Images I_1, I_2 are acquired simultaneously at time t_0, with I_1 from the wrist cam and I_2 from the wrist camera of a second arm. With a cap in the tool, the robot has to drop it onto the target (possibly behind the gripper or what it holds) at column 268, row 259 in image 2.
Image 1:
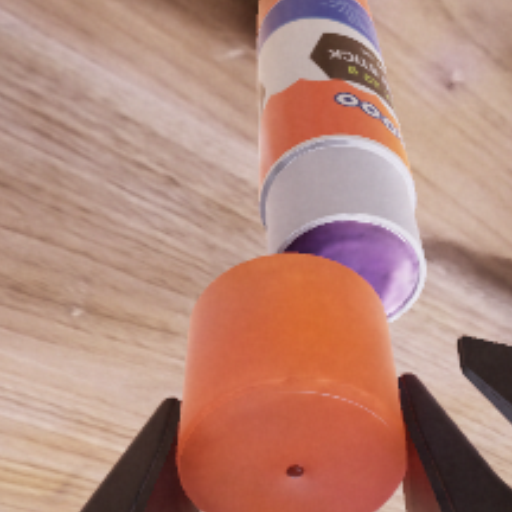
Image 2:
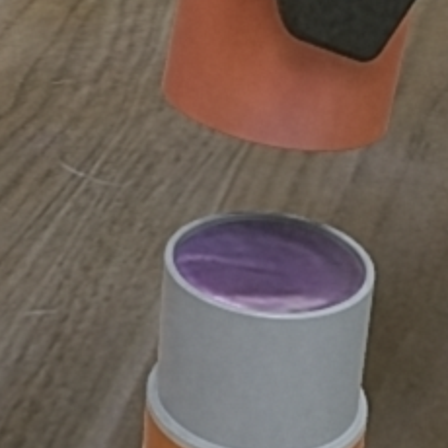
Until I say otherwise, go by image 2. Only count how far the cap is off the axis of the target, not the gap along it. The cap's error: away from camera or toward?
Away from the camera.

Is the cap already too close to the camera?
No

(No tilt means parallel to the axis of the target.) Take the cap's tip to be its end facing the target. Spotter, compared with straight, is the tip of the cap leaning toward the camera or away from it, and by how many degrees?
Toward the camera, 3°

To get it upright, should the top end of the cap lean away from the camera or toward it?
toward

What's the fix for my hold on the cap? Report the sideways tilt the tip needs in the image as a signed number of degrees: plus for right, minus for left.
6°

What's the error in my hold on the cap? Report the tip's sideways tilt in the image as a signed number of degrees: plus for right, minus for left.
-6°

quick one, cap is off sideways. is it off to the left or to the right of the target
to the left

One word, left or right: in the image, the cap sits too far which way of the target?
left
